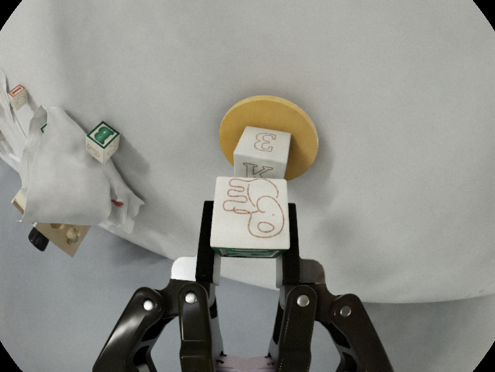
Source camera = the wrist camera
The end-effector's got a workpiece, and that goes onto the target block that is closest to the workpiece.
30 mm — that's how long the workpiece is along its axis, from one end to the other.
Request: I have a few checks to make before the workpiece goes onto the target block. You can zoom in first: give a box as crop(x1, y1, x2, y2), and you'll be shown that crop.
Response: crop(140, 60, 390, 310)
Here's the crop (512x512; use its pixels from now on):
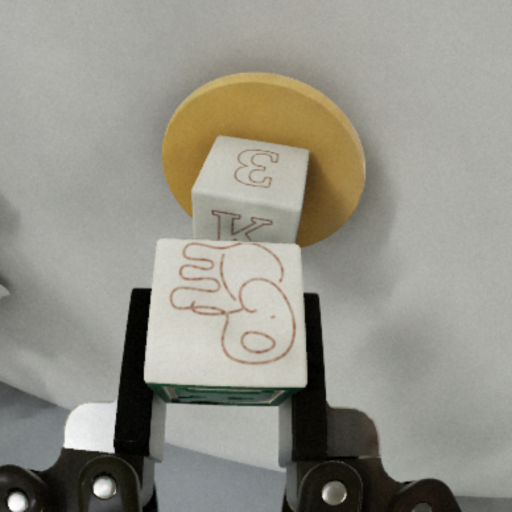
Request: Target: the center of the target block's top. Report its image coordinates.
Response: (242, 238)
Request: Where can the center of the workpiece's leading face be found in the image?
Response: (226, 269)
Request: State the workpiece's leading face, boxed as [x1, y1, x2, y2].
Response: [156, 235, 301, 295]
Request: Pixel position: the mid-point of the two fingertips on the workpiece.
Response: (224, 308)
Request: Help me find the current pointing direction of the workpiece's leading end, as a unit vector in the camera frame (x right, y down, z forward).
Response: [0.03, -0.89, 0.46]
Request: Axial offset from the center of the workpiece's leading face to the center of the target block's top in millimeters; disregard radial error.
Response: 21 mm
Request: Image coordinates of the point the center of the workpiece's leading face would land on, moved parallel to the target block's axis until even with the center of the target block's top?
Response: (243, 213)
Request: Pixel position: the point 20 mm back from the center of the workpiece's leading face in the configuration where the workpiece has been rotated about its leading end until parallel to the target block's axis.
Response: (204, 340)
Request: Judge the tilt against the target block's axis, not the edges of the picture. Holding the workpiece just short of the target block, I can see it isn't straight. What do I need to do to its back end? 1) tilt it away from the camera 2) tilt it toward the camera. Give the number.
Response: 2
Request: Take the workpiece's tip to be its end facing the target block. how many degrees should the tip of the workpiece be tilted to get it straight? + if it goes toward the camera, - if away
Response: -13°
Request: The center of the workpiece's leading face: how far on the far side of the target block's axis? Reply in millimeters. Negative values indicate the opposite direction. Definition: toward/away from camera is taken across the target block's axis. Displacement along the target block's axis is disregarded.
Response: -10
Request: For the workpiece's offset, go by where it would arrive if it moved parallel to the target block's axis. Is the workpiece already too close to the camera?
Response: Yes
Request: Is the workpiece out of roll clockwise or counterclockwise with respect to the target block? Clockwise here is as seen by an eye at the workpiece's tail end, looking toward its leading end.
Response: clockwise
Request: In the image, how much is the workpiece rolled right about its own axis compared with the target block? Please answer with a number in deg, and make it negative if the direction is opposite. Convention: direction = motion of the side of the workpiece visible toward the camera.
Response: 3
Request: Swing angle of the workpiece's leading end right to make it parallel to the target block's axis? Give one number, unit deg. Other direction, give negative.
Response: 14
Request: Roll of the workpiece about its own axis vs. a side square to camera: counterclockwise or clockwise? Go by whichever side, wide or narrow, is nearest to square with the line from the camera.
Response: clockwise
